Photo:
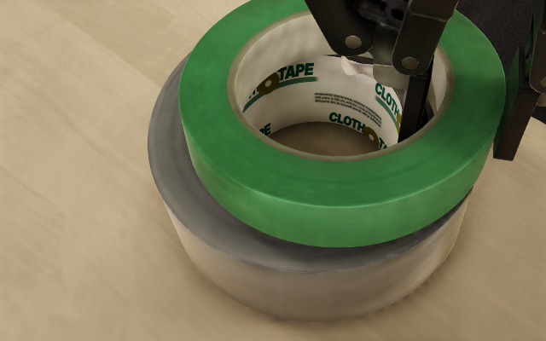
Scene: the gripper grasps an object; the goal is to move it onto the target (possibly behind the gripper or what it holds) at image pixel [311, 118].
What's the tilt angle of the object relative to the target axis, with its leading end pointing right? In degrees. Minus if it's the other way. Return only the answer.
-1
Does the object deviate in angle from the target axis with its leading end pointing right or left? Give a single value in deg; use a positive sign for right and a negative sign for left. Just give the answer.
-1
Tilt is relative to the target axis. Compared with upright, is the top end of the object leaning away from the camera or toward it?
away
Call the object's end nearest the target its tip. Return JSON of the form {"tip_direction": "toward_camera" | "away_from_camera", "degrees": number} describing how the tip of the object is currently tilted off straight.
{"tip_direction": "toward_camera", "degrees": 3}
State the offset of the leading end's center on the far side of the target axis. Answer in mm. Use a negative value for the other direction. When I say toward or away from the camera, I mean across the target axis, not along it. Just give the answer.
-8.0
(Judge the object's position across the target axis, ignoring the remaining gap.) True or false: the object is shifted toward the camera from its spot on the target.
True
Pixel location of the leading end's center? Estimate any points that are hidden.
(335, 120)
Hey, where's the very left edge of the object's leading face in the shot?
(188, 122)
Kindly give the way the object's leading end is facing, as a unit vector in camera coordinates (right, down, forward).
[0.06, 0.60, 0.80]
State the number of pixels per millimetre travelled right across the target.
2.4
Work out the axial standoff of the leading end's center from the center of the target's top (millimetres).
8.1
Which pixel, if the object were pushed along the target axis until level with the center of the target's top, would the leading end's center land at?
(335, 132)
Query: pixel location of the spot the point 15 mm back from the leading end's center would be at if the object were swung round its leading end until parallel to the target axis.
(335, 95)
